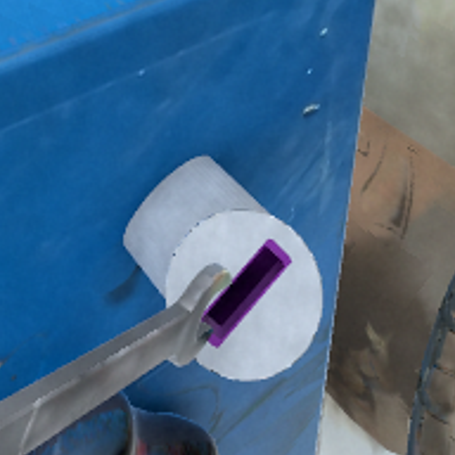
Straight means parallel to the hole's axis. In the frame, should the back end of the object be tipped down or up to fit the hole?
up
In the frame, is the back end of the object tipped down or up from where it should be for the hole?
down
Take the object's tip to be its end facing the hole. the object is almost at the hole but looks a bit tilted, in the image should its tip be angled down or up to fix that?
its tip should be angled down.
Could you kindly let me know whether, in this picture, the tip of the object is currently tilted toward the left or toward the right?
The tip is tilted toward the right.
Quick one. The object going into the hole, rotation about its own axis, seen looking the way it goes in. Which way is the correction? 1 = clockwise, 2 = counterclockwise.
1
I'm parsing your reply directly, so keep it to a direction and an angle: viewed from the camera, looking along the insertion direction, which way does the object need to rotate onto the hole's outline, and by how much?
clockwise 18°
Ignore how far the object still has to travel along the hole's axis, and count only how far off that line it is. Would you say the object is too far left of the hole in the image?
Yes
